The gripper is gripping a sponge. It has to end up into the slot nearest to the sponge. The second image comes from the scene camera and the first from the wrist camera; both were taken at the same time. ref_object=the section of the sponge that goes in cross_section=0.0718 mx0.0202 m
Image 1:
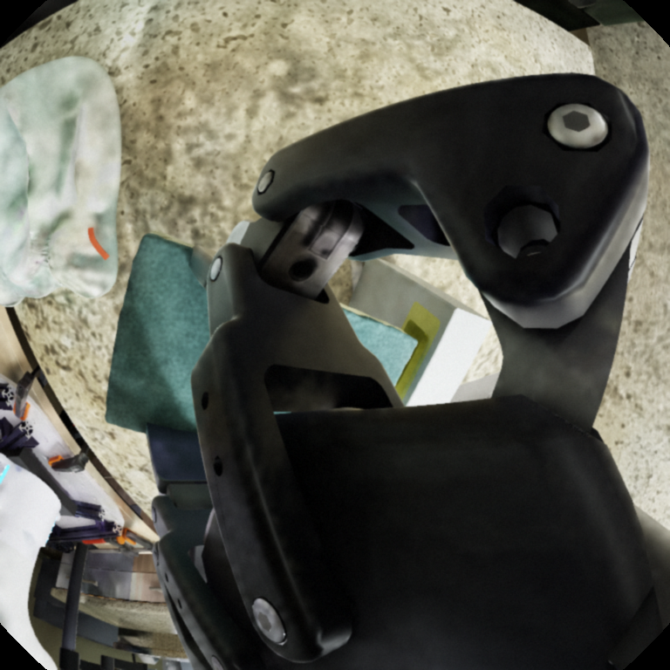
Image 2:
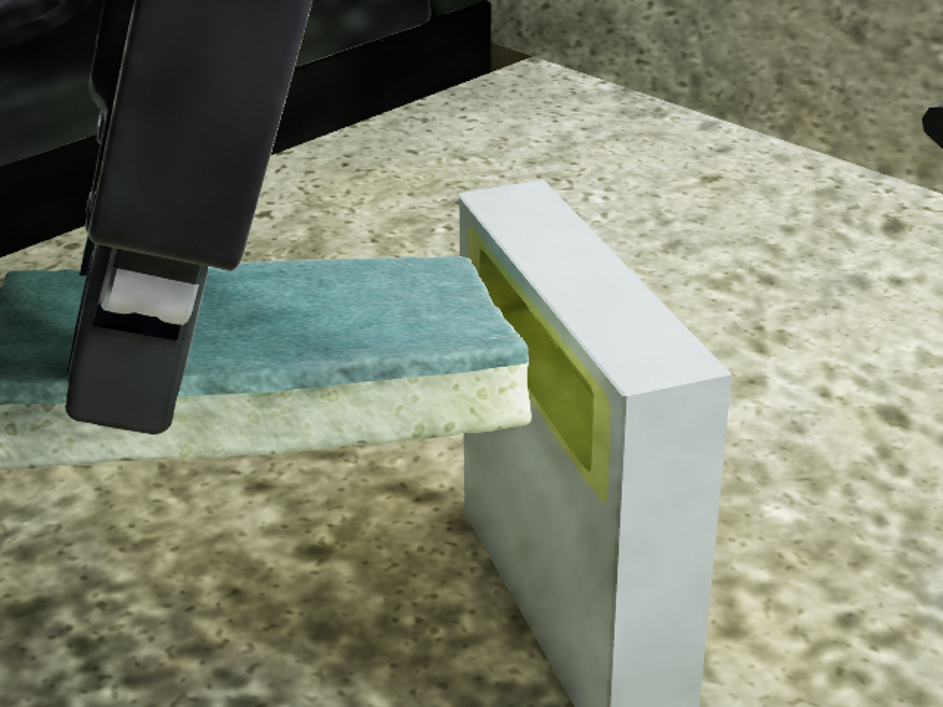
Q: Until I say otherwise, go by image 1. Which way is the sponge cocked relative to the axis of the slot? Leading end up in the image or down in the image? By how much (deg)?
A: Down, 4°

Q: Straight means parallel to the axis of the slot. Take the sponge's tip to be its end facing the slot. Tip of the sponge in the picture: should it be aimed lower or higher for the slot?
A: higher

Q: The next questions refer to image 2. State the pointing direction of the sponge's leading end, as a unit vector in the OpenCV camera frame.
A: [0.98, -0.06, 0.20]

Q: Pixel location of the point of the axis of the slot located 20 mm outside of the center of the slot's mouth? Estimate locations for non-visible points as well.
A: (452, 368)

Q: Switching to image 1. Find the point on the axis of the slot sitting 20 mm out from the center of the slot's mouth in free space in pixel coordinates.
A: (352, 385)

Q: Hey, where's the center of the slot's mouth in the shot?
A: (386, 390)

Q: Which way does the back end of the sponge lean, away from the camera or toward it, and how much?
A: Toward the camera, 7 degrees.

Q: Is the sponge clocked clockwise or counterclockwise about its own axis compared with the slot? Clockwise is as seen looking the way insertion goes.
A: Counterclockwise

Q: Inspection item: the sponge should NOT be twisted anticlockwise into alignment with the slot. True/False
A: True

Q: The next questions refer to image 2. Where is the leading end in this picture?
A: (500, 335)

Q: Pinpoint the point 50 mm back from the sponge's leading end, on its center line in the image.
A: (288, 347)

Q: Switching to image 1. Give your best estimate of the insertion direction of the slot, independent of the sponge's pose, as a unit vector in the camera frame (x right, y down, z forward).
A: [0.91, 0.21, 0.36]

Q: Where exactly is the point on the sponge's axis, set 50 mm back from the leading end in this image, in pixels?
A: (280, 375)

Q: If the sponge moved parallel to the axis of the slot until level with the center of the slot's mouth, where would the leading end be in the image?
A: (391, 401)

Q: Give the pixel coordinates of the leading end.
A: (376, 399)

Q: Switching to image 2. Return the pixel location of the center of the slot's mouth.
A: (531, 353)

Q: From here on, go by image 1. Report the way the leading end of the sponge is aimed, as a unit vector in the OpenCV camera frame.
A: [0.84, 0.30, 0.46]

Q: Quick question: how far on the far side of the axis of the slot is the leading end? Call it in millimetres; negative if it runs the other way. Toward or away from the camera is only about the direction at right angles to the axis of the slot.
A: -5.6

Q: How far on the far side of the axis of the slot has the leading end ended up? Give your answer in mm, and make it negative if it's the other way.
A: -5.6

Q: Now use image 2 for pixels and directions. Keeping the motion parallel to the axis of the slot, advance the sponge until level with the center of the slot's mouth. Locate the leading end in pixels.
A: (533, 329)
